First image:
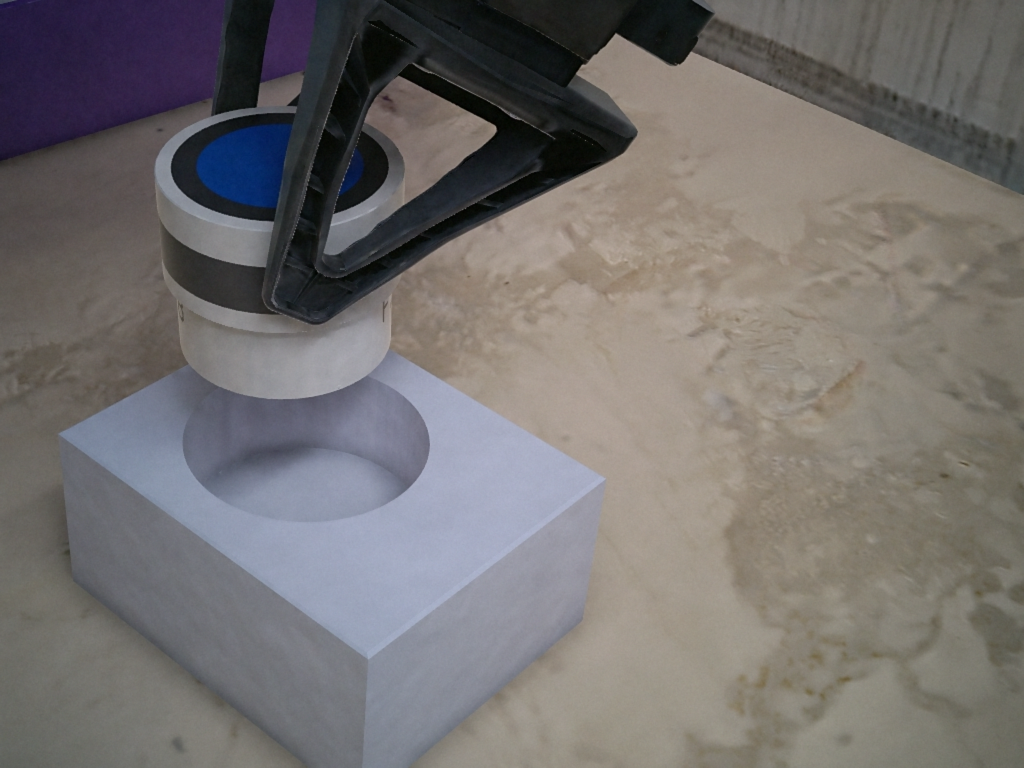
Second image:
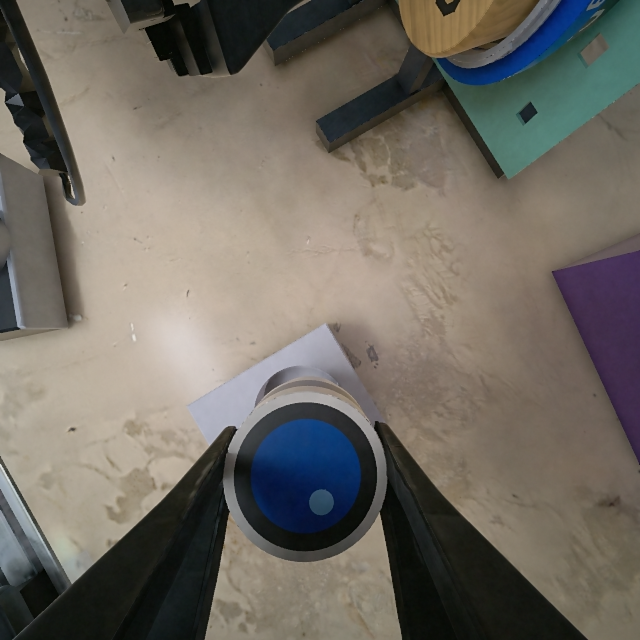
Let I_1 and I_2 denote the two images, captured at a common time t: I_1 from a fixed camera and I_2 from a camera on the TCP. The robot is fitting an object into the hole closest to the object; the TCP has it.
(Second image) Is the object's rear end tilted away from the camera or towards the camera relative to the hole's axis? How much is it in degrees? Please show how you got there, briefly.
Leading end at (309, 423)
30 mm back along its center line: (307, 451)
If it were straight, that would be at (306, 454)
The difference has a component of 2.7 px towards the camera
At about 2.58 px/mm, that's 2.7 / 2.58 = 1.0 mm
Its rear end leans asin(1.0 / 30) = 2° that way, so its leading end points away from the camera
Answer: Towards, 2 degrees
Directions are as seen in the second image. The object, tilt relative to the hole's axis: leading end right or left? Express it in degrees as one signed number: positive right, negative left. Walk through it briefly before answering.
Leading end at (309, 423)
30 mm back along its center line: (307, 451)
If it were straight, that would be at (306, 454)
The difference has a component of 0.2 px right
At about 2.53 px/mm, that's 0.2 / 2.53 = 0.1 mm
Its rear end leans asin(0.1 / 30) = 0° that way
Answer: 0
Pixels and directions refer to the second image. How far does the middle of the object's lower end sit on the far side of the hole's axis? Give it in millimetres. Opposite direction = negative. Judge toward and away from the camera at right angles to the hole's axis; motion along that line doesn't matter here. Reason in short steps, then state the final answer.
The second image: leading end at (309, 423), hole at (301, 412)
The first image: leading end at (286, 336), hole at (307, 439)
Let g be the gap along the axis, d the offset away from the second image's camera, and s the offset to the right in the second image
s ≈ 5.4 mm
In the second image it looks 4.5 mm out along the axis: 0.34 g + 0.94 d - 0.05 s = 4.5
In the first image it looks 24.1 mm out along the axis: 0.77 g + 0.08 d + 0.63 s = 24.1
Solving: g = 27.4 mm, d = -4.8 mm
Answer: -4.8
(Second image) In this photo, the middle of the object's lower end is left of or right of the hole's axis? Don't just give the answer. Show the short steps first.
Leading end at (309, 423), hole at (301, 412)
Gap along the axis ≈ 27.3 mm
Pushed straight in, it lands at (310, 406)
Its miss has a component of 8.5 px right
Scale that way ≈ 1.58 px/mm
Offset = 8.5 / 1.58 = 5.4 mm
Answer: Right
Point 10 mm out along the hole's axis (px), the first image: (308, 406)
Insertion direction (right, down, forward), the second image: [-0.01, 0.03, 1.00]
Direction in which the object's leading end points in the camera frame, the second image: [-0.02, 0.07, 1.00]
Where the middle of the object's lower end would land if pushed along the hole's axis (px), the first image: (285, 426)
